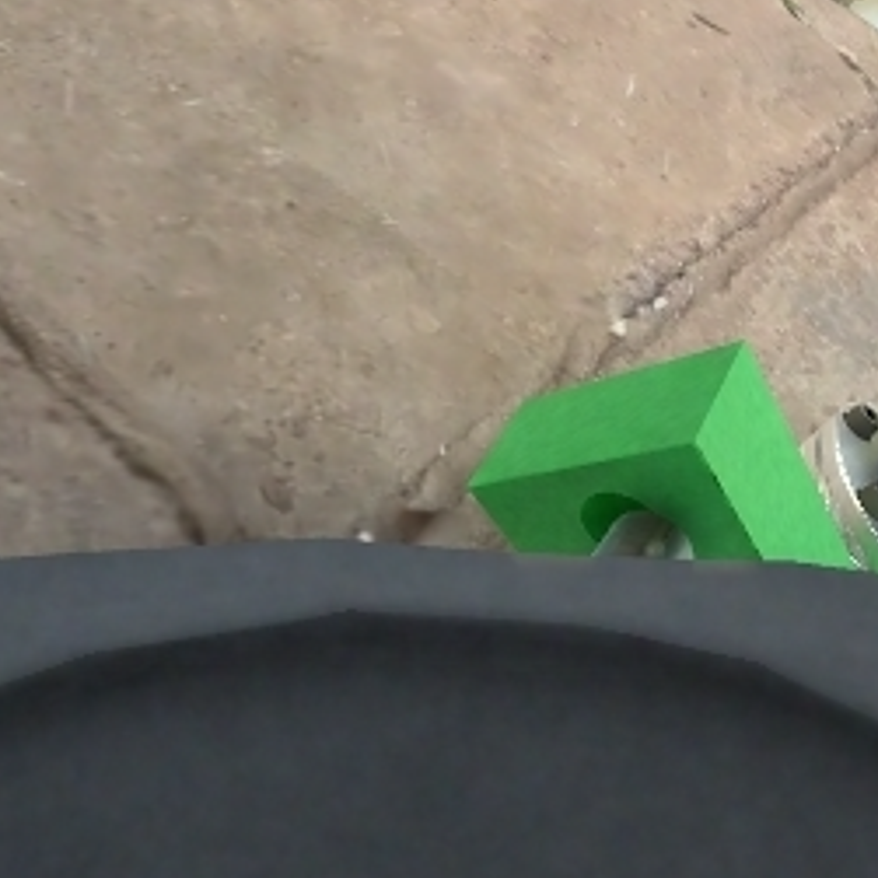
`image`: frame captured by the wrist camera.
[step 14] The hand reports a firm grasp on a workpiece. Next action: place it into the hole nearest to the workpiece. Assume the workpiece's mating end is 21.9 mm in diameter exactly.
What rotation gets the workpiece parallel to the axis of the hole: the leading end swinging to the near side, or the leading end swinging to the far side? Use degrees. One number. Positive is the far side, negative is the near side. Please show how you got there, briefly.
Leading end at (652, 546)
10 mm back along its center line: (636, 572)
If it were straight, that would be at (637, 577)
The difference has a component of 3.4 px to the near side
At about 2.47 px/mm, that's 3.4 / 2.47 = 1.4 mm
Its rear end leans asin(1.4 / 10) = 8° that way, so its leading end points to the far side
Final answer: -8
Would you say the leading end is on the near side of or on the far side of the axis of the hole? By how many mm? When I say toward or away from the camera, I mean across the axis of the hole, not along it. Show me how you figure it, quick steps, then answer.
Leading end at (652, 546), hole at (623, 527)
Gap along the axis ≈ 3.0 mm
Pushed straight in, it lands at (656, 537)
Its miss has a component of 5.5 px to the near side
Scale that way ≈ 2.53 px/mm
Offset = 5.5 / 2.53 = 2.2 mm
Final answer: Near side, 2.2 mm
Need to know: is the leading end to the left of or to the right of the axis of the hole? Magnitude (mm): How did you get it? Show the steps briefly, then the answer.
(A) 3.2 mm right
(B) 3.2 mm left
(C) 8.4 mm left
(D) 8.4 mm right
Leading end at (652, 546), hole at (623, 527)
Gap along the axis ≈ 3.0 mm
Pushed straight in, it lands at (656, 537)
Its miss has a component of 34.6 px right
Scale that way ≈ 4.1 px/mm
Offset = 34.6 / 4.1 = 8.4 mm
Final answer: D
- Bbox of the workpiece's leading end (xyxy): [610, 510, 694, 581]
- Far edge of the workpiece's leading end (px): (637, 573)
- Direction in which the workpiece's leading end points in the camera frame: [0.44, -0.65, 0.62]
